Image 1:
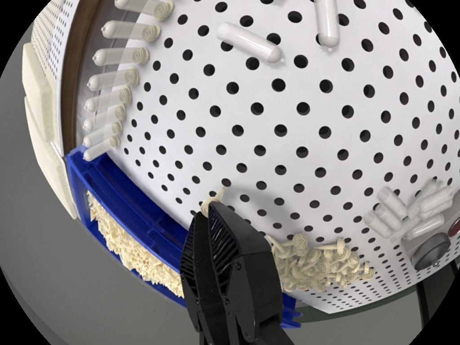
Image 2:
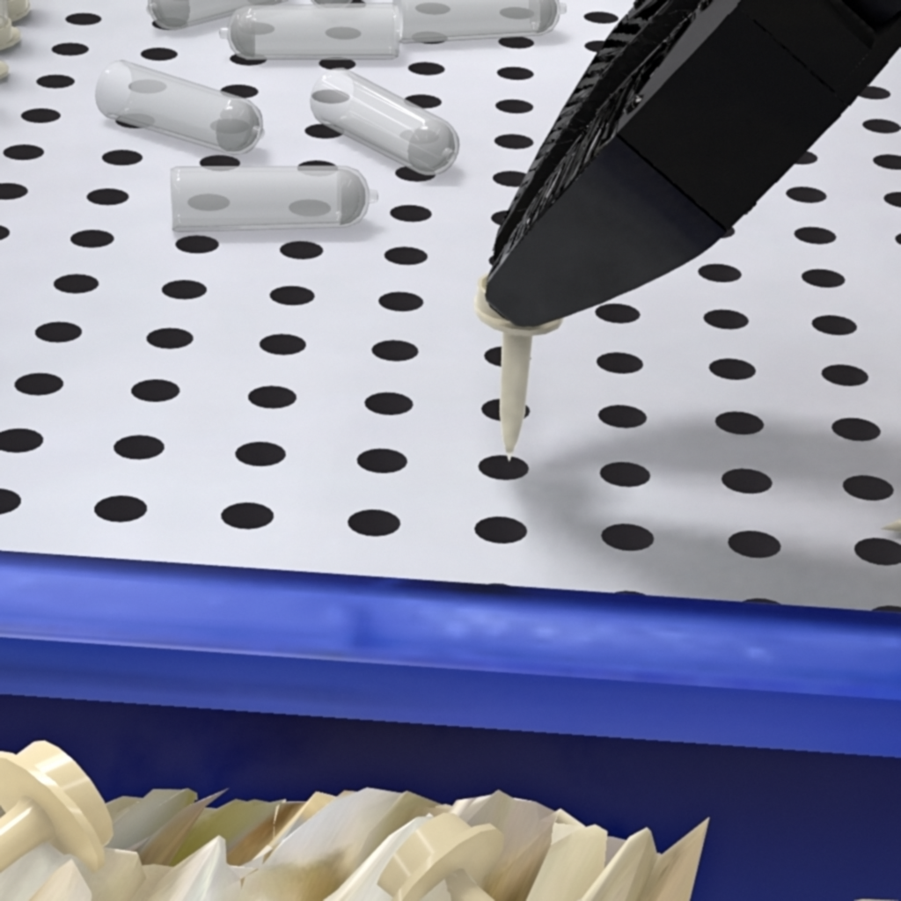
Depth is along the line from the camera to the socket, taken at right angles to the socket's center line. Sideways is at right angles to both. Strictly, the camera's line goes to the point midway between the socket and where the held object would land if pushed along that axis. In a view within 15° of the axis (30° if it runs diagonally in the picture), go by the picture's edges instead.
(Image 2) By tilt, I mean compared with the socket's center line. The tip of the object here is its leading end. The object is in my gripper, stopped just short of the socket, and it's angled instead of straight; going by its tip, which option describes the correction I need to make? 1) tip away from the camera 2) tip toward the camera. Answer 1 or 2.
1
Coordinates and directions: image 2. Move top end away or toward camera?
toward
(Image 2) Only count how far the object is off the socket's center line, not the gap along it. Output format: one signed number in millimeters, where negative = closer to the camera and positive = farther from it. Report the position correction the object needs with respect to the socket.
3
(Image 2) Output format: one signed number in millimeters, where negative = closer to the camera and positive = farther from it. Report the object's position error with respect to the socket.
-3
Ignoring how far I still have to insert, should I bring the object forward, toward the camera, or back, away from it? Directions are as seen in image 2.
I should bring it back.
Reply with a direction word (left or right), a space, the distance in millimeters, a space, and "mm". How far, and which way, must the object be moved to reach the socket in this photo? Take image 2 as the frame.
left 1 mm
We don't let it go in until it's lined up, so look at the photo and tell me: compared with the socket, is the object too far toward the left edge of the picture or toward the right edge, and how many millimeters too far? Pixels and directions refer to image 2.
Toward the right edge, 1 mm
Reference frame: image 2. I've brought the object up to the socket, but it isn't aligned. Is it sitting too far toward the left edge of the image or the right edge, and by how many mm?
The right edge, 1 mm
